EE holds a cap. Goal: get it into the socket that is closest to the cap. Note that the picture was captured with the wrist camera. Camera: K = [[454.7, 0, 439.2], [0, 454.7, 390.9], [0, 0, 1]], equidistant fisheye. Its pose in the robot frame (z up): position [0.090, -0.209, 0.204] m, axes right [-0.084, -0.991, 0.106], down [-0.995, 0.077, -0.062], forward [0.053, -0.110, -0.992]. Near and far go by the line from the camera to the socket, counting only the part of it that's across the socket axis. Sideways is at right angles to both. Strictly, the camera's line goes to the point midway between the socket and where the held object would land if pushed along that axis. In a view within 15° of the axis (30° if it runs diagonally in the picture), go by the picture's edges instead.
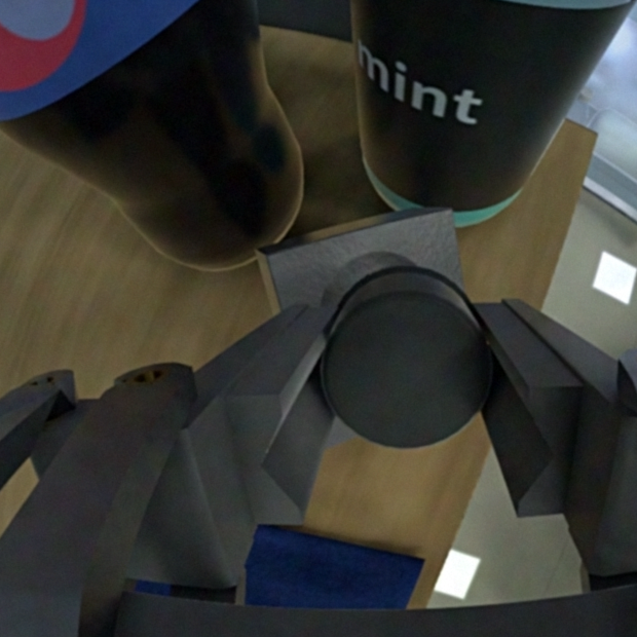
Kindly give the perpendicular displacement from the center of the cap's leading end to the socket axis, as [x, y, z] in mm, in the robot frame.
[0.6, -4.9, -1.8]

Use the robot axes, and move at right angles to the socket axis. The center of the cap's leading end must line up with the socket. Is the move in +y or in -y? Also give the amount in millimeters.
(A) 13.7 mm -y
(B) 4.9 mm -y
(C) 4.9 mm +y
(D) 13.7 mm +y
B

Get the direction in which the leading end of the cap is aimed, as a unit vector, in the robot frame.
[0.45, -0.05, -0.89]

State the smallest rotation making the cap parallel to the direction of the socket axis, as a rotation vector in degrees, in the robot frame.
[21, 0, 11]

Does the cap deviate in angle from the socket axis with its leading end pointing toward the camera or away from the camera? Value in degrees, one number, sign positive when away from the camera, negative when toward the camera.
+19.2

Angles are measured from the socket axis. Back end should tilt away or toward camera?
away

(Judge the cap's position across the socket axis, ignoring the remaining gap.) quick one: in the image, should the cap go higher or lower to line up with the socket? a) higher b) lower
a

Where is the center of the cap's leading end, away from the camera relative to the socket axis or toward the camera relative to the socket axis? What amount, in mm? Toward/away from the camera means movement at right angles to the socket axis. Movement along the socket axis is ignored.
Toward, 4.4 mm

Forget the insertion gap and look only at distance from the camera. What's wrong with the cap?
Too close to the camera.

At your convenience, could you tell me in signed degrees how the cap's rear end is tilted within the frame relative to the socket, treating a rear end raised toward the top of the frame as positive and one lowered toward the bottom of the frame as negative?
-13.5°

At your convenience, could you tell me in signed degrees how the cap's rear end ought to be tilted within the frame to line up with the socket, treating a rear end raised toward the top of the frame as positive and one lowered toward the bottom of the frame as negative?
+13.5°

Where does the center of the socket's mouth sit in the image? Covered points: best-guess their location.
[379, 312]

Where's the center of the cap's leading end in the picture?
[405, 339]

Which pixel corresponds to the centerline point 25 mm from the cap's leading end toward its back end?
[407, 376]

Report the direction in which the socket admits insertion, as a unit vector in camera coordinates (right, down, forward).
[-0.47, -0.35, 0.81]

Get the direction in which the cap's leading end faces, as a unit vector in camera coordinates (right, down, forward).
[-0.09, -0.40, 0.91]

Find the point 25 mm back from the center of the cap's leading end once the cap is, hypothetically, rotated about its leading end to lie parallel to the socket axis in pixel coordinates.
[455, 370]

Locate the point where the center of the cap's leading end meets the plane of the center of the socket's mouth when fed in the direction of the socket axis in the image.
[363, 314]

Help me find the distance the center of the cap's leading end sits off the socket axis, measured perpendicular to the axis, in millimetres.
5.3 mm
